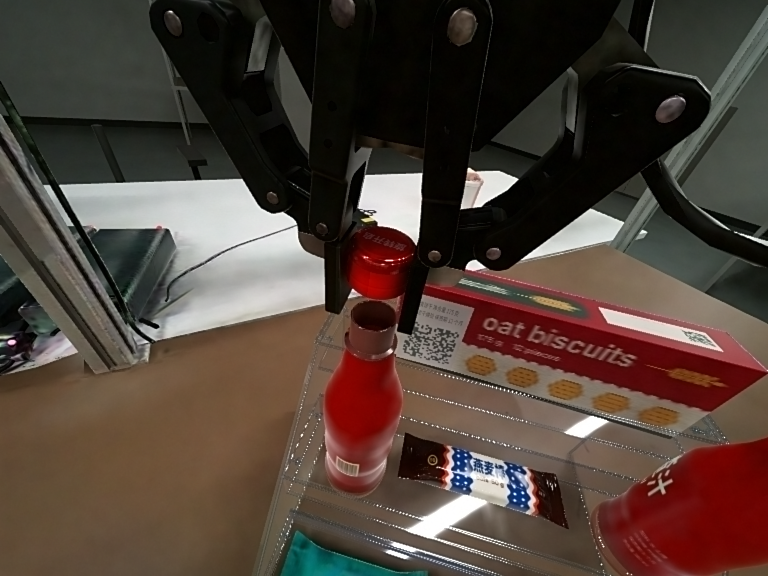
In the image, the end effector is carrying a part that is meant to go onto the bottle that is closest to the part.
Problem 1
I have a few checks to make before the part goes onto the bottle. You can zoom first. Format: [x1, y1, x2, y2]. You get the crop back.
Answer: [310, 190, 460, 340]
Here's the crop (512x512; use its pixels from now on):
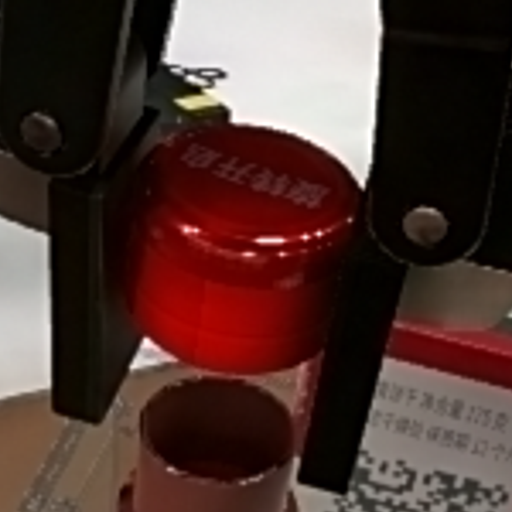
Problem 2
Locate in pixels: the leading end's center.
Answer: (233, 300)
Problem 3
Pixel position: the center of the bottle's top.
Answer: (219, 425)
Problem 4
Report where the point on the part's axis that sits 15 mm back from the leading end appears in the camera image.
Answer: (249, 205)
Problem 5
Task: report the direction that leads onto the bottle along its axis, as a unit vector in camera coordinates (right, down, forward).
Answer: [-0.11, 0.79, 0.60]
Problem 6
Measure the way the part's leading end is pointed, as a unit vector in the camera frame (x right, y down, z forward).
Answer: [-0.13, 0.74, 0.66]
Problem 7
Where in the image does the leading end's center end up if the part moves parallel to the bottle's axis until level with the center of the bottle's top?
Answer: (216, 440)
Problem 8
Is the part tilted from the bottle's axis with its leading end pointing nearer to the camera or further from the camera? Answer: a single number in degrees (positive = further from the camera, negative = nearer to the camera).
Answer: 5.0
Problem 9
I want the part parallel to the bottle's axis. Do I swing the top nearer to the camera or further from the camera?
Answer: further
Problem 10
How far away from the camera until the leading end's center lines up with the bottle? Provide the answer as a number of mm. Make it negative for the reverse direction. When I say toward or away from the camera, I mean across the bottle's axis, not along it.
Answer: 3
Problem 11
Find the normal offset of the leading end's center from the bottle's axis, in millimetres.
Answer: 3 mm
